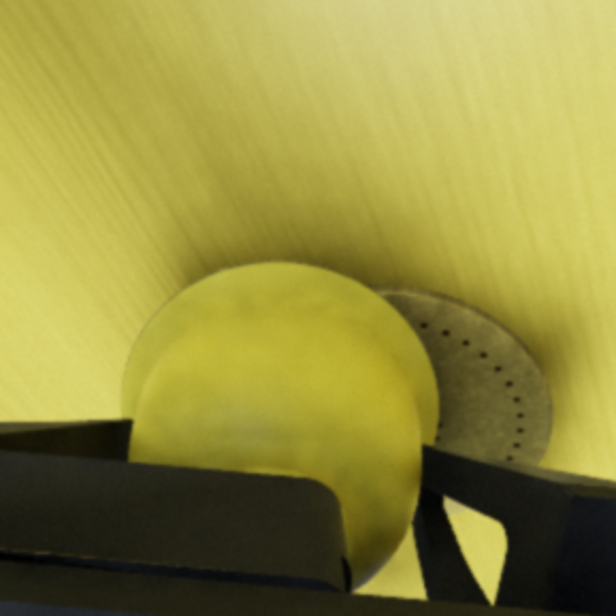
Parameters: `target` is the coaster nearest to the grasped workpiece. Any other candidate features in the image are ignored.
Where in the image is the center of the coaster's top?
(385, 422)
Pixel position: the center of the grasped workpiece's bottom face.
(277, 415)
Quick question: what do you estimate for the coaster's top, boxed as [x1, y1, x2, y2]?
[240, 293, 553, 518]
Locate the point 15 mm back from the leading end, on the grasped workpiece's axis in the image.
(275, 442)
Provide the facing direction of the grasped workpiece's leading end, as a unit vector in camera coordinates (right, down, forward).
[0.05, -0.37, 0.93]
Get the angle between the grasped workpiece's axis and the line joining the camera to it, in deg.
27
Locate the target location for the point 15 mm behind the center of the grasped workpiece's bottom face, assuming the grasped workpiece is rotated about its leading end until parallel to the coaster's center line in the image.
(263, 454)
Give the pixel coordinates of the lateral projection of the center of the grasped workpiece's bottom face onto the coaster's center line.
(378, 465)
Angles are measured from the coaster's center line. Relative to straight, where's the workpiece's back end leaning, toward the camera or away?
It's leaning toward the camera.
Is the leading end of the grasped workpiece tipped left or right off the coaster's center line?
left
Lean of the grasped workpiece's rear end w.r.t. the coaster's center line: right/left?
right
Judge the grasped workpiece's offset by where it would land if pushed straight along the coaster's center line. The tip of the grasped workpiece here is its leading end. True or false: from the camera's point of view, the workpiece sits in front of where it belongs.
True
